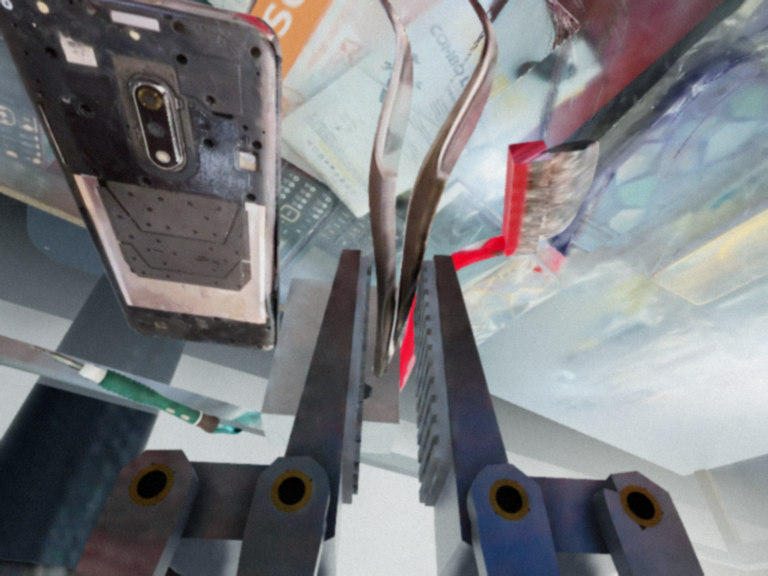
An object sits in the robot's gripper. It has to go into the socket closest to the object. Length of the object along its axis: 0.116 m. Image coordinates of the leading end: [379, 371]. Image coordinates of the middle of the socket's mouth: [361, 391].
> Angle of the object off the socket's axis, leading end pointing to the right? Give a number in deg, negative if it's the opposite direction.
1

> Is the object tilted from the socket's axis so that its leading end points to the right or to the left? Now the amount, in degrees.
right, 1 degree

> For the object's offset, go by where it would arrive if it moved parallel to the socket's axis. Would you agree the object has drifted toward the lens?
No

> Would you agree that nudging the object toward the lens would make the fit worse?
No

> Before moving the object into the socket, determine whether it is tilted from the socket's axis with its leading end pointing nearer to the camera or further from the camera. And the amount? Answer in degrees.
0 degrees
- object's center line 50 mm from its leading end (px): [396, 275]
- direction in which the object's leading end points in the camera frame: [-0.10, 0.66, 0.75]
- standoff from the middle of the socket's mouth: 13 mm
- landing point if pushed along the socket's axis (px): [375, 389]
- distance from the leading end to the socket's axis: 5 mm
